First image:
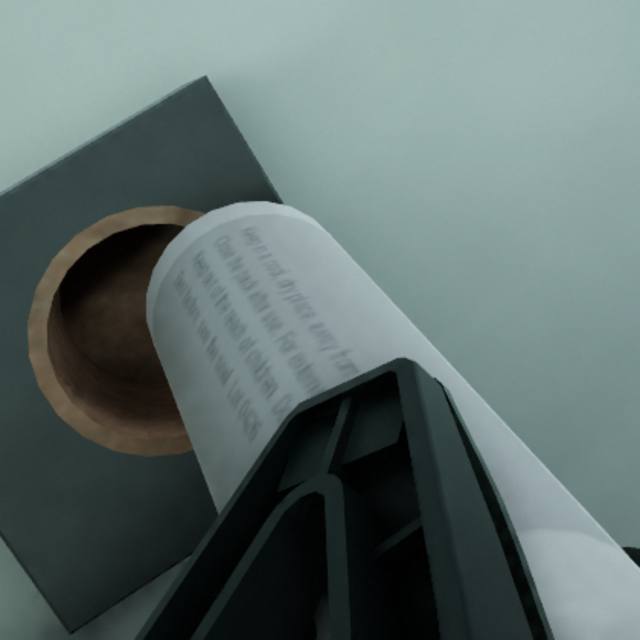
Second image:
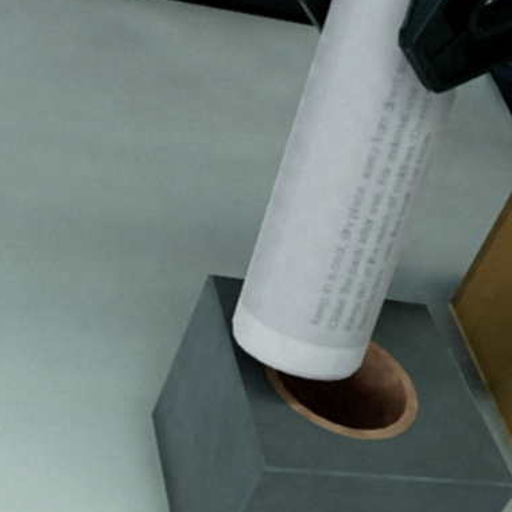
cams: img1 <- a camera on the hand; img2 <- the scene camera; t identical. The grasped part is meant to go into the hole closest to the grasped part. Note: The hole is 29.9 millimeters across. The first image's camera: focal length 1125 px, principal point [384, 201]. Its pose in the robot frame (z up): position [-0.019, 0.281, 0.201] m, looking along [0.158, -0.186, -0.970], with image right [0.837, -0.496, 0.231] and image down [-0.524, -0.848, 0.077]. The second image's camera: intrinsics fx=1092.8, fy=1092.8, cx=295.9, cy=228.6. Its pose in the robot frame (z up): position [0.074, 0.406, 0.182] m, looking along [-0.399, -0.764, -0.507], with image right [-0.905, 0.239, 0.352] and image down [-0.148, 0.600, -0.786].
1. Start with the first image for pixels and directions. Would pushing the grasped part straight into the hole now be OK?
No. Swing the grasped part's rear end 7° to the left and 13° toward the top of the picture, pivoting on its leading end. Move the grasped part 11 mm to the left and 6 mm toward the bottom of the picture. Then push it straight in.
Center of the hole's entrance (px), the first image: [160, 331]
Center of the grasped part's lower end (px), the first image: [245, 292]
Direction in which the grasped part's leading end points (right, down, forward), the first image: [-0.34, -0.29, 0.90]
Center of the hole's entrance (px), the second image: [341, 376]
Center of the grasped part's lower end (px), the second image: [294, 350]
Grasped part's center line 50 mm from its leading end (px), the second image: [371, 118]
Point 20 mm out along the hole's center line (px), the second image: [378, 305]
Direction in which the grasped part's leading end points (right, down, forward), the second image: [-0.29, 0.91, 0.30]
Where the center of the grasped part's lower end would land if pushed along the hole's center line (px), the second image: [285, 368]
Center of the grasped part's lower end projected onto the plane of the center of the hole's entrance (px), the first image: [241, 286]
